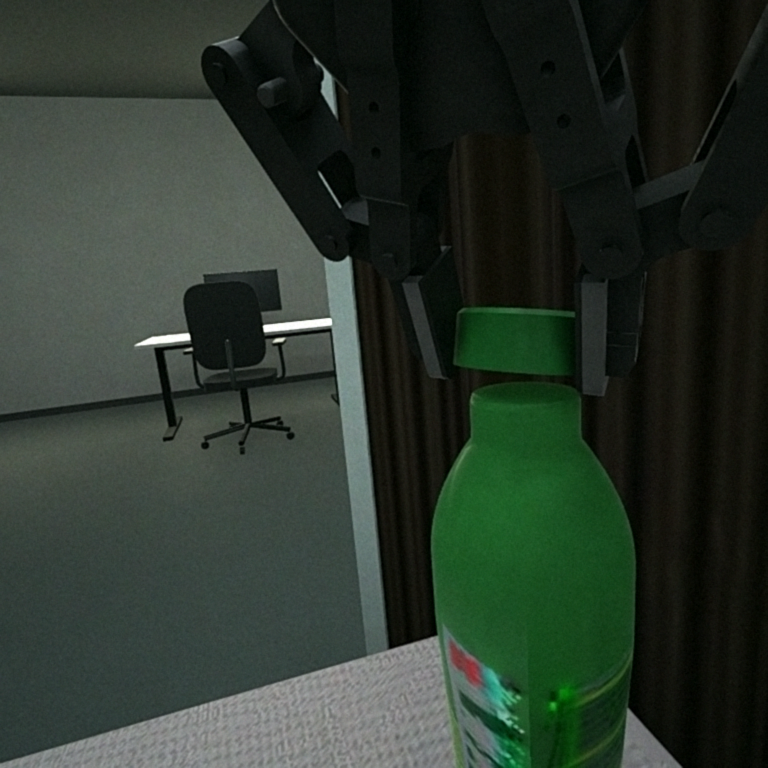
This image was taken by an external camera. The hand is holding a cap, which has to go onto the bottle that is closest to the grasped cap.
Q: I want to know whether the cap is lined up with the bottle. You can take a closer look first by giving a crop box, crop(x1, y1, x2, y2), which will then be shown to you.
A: crop(420, 250, 640, 470)
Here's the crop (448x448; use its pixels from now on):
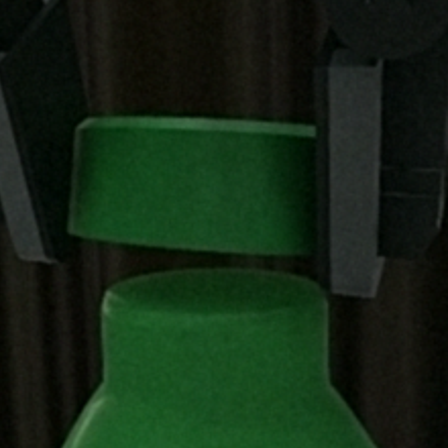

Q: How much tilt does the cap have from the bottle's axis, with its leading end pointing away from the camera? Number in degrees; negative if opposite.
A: -7

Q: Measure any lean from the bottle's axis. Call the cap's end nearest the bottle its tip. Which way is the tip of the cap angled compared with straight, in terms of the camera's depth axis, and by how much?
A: Toward the camera, 7°

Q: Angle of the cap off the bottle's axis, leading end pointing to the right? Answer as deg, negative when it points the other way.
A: -7

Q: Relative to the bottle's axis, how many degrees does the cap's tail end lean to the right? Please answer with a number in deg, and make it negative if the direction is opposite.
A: +7
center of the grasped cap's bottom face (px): (198, 240)
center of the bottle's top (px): (210, 290)
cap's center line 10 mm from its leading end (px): (204, 175)
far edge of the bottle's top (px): (209, 267)
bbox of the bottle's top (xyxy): [103, 267, 325, 317]
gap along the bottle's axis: 8.2 mm
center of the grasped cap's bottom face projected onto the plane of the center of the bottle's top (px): (199, 292)
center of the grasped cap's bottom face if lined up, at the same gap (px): (209, 238)
